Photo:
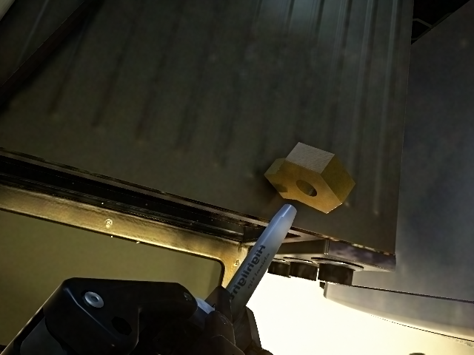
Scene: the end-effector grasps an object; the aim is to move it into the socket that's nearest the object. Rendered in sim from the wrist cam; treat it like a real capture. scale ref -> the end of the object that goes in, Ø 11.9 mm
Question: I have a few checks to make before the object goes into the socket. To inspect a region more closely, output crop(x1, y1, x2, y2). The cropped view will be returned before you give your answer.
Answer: crop(250, 160, 360, 270)
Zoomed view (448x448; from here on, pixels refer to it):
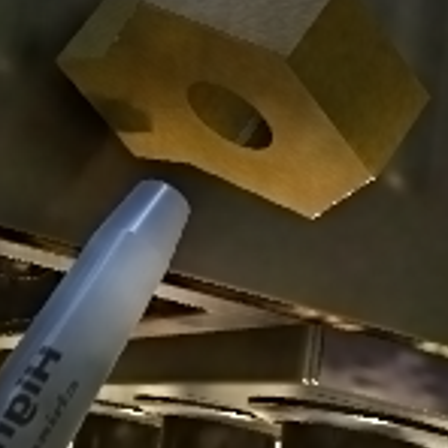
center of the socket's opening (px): (228, 116)
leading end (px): (163, 199)
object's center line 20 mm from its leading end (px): (105, 292)
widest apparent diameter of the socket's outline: 100 px
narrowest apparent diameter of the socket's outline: 44 px
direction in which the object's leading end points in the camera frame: [0.53, -0.66, 0.53]
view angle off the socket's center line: 64 degrees
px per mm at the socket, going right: 6.3
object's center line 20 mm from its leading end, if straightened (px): (92, 295)
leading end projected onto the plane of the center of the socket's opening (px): (223, 118)
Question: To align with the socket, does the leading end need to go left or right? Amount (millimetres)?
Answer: right, 0.5 mm
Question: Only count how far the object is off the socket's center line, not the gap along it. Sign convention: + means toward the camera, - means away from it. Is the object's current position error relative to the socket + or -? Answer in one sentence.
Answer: The error is -.
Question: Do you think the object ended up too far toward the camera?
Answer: No
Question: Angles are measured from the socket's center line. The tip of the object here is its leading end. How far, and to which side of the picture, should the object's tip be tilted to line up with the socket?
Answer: 4° to the right
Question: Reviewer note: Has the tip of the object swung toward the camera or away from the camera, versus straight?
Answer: The tip has swung 11° away from the camera.
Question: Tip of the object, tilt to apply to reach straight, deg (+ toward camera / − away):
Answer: 11°
